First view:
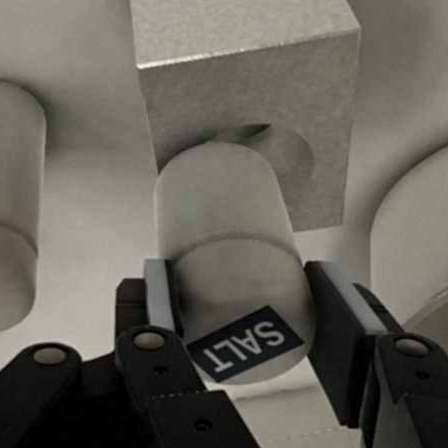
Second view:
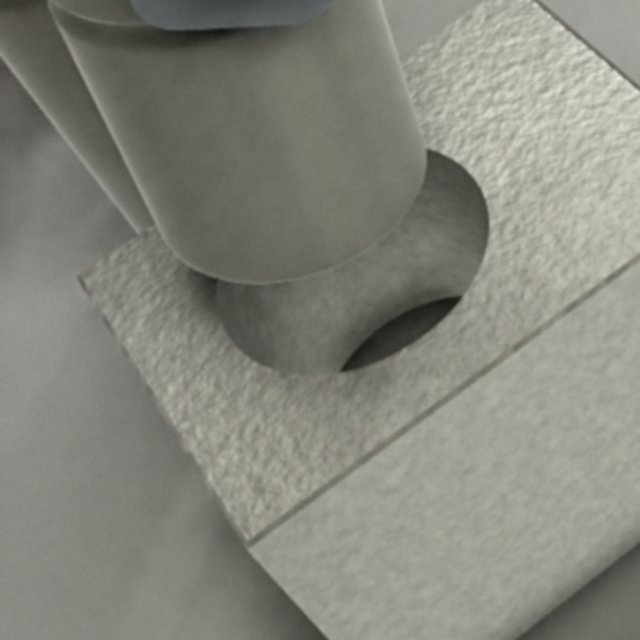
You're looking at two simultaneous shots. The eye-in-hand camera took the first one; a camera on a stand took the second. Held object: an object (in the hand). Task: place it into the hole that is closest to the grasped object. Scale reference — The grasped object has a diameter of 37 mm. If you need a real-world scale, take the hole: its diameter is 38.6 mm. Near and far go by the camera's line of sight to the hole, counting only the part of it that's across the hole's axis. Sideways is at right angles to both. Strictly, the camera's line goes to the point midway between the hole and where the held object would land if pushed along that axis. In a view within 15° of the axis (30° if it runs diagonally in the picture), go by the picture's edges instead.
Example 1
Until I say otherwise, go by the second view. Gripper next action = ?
Tilt the object's tail end 8° to the left, pivoting on its leading end. Shift the object 1.8 mm to the right and 11.2 mm nearer to the camera. Then push it straight in.
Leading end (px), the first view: x=214, y=189
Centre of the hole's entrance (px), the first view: x=249, y=172
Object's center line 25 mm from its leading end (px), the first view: x=224, y=244
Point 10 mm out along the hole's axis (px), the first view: x=255, y=196
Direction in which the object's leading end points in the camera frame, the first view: [0.01, -0.61, 0.79]
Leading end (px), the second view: x=297, y=193
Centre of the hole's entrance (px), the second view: x=351, y=253
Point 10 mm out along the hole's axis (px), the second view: x=322, y=206
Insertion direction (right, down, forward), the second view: [0.24, 0.61, 0.75]
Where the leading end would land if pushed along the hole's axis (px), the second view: x=309, y=211
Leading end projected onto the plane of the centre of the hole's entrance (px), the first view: x=212, y=180
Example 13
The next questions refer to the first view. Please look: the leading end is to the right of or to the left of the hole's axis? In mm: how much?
11.4 mm left
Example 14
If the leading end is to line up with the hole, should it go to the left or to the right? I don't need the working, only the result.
Right
